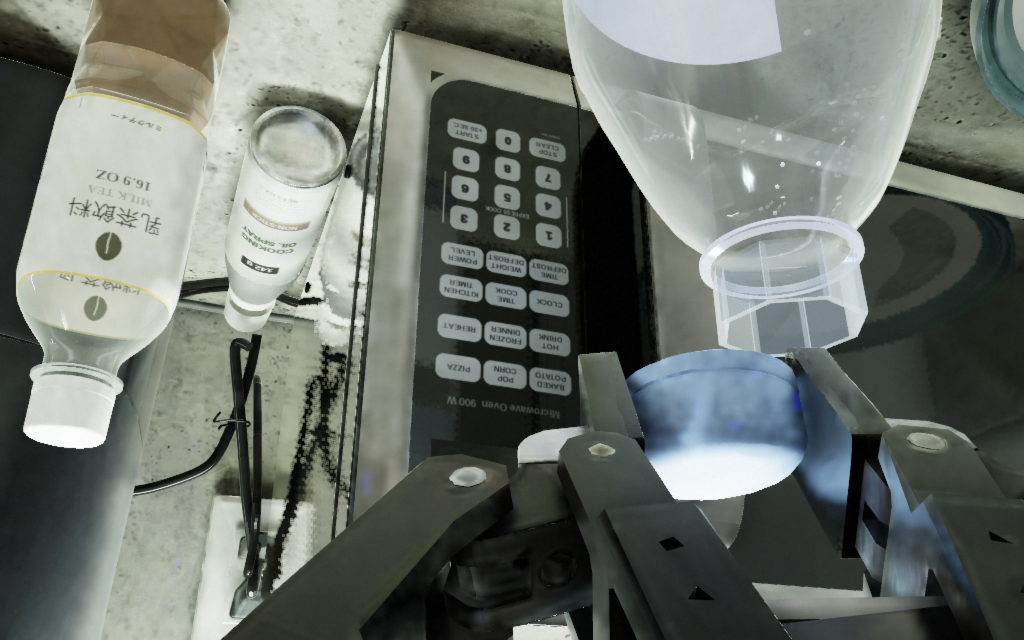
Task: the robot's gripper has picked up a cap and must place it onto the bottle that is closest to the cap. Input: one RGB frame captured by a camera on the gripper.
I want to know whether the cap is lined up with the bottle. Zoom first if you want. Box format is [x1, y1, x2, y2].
[460, 80, 1020, 640]
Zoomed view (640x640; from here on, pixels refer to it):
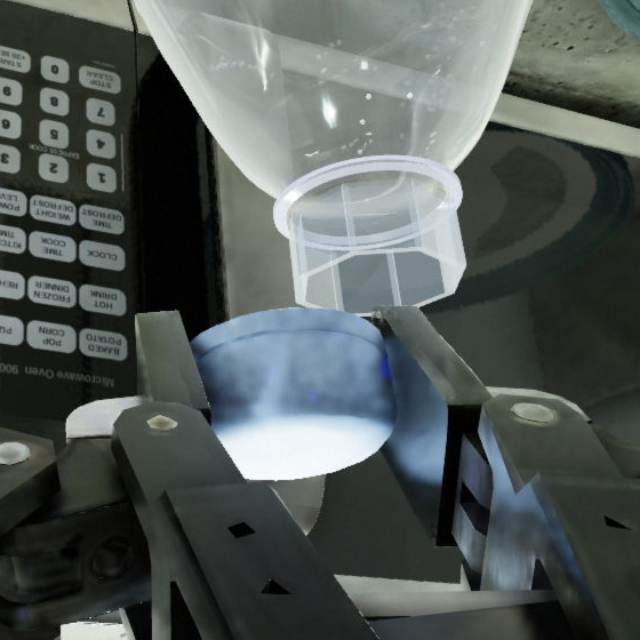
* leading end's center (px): [278, 356]
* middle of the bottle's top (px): [378, 285]
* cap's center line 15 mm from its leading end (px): [291, 444]
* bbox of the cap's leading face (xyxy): [176, 305, 383, 399]
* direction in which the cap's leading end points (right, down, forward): [-0.02, -0.85, 0.53]
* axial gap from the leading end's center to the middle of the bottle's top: 10.8 mm
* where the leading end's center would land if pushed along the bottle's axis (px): [272, 294]
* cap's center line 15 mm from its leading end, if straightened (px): [286, 447]

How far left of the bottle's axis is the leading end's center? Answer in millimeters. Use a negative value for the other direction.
16.6

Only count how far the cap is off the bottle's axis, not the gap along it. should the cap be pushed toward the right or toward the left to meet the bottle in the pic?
toward the right

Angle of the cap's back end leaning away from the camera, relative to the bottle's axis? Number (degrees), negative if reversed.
-6

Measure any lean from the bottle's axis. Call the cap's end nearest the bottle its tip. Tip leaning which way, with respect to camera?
Away from the camera.

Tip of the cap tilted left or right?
Left

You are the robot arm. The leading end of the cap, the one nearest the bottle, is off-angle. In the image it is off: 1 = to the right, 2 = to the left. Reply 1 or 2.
2
